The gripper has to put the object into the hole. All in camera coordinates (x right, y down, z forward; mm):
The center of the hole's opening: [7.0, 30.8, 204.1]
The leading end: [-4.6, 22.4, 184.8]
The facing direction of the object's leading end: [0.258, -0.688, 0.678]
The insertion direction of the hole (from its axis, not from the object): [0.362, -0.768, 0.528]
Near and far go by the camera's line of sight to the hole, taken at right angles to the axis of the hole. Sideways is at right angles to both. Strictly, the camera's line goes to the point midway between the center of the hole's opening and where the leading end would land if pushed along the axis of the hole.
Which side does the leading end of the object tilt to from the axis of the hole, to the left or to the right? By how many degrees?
4.2° left
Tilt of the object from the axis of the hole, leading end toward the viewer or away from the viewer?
Away
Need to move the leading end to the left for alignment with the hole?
No
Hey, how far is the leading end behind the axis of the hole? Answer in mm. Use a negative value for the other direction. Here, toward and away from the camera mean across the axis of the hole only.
-18.7
